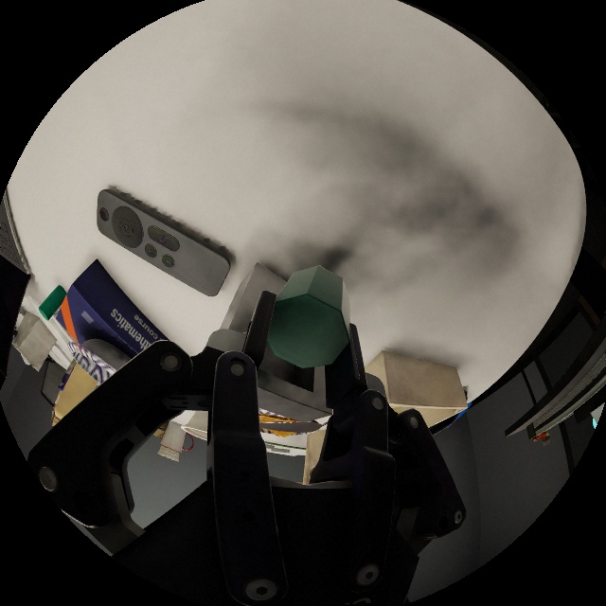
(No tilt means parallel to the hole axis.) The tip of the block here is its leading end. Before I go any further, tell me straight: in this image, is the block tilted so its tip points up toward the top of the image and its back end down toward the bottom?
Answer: No

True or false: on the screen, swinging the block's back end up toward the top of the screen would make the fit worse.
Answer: True

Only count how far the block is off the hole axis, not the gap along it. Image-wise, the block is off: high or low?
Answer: High

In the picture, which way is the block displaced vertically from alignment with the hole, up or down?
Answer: Up

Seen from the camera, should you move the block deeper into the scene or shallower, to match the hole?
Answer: Deeper

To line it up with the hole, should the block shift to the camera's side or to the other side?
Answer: the other side

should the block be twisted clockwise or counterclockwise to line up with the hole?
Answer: counterclockwise

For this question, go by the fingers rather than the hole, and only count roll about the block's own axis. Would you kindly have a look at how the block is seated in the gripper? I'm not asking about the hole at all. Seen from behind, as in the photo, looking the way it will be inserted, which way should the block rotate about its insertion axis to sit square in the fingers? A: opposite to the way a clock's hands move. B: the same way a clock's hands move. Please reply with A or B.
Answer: A
